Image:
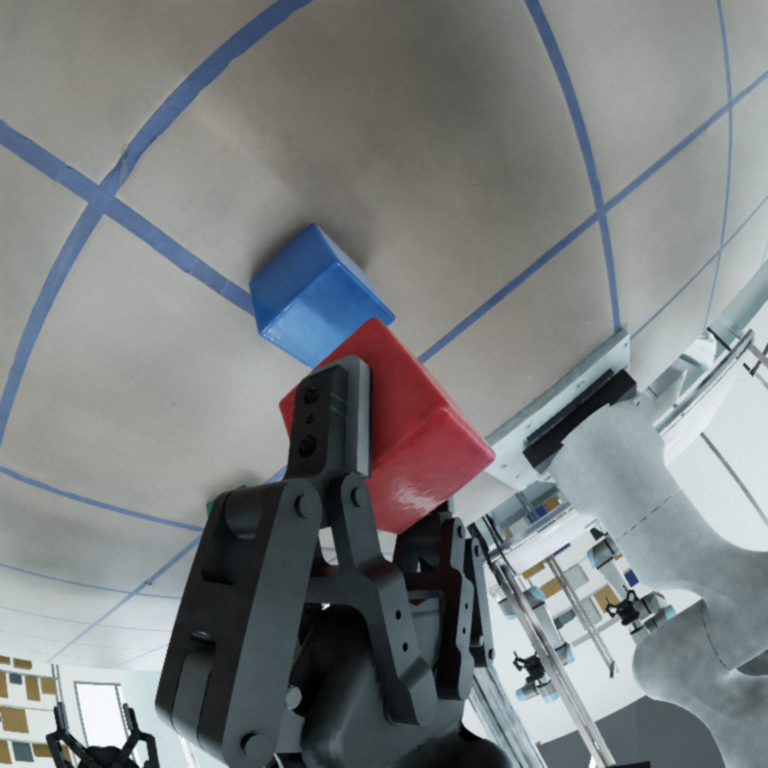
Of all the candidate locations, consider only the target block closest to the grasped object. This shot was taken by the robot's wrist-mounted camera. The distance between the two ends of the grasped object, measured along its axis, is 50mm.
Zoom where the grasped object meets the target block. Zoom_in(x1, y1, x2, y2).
zoom_in(130, 140, 530, 540)
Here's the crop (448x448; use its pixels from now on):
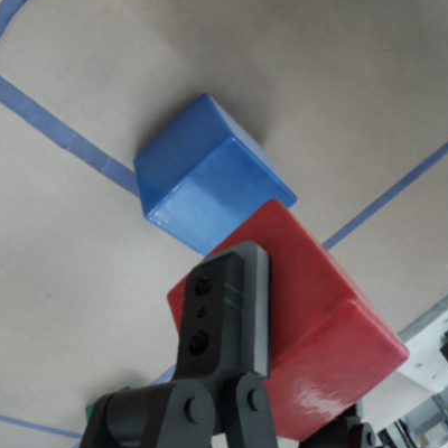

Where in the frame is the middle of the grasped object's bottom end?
[258, 278]

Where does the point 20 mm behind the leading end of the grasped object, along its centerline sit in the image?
[280, 316]

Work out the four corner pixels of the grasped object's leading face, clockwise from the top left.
[162, 293], [271, 192], [339, 265], [248, 342]

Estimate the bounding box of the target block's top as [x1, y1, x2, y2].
[143, 135, 300, 269]

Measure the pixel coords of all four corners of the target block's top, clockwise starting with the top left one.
[143, 219], [233, 135], [300, 201], [220, 269]

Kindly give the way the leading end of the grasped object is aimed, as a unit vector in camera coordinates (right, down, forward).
[-0.41, -0.61, 0.67]

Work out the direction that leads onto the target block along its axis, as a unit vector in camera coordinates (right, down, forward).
[-0.37, -0.68, 0.63]

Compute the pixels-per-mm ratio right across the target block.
2.4

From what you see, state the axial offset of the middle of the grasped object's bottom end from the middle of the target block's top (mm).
41

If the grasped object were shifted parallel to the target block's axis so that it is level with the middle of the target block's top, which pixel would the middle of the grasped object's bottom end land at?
[225, 210]

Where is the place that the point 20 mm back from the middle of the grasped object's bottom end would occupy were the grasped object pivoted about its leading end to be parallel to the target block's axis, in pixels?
[278, 320]

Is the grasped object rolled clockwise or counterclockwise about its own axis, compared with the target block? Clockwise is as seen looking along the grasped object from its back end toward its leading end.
Clockwise

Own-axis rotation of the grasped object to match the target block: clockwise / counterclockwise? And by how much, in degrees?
2 degrees counterclockwise

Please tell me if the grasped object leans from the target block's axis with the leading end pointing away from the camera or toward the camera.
Away

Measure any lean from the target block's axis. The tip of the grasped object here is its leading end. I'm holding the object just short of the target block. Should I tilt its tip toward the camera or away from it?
Toward the camera.

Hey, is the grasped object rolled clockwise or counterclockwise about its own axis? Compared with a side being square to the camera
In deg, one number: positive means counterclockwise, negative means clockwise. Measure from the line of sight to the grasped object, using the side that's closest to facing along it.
15
